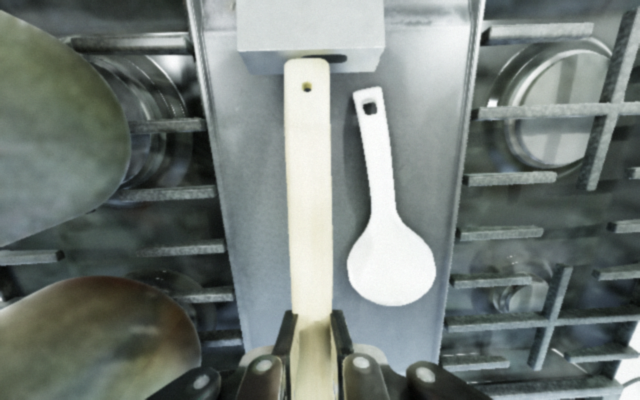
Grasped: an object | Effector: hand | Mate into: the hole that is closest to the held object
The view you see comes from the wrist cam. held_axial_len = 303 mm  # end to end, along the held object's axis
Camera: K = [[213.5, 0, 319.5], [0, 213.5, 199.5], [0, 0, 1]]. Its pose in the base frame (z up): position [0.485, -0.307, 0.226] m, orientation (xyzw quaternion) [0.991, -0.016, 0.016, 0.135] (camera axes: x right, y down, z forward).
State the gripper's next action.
Tilt the object's tail end 5° further from the camera, pivoting on its leading end. Move the object 10.2 mm to the right and 1.1 mm further from the camera. Then slide it straight in.

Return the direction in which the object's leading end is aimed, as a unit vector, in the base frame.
[0.00, 0.93, -0.38]

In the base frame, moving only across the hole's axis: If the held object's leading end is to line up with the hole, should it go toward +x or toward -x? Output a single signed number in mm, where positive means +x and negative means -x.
10.3

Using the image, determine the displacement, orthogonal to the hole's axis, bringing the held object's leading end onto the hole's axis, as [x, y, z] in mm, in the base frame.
[10.3, -0.2, -0.7]

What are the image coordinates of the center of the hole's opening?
(323, 59)

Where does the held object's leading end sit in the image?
(306, 61)

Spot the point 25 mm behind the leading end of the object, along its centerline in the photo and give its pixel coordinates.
(307, 102)

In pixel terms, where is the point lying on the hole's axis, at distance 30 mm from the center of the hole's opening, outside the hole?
(325, 109)

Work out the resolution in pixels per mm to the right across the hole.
1.7

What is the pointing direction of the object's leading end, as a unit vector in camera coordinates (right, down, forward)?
[-0.04, -0.99, 0.12]

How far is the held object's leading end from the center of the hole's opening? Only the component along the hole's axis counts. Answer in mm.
2.0 mm

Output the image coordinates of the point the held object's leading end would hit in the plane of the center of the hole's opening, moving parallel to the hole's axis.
(306, 58)
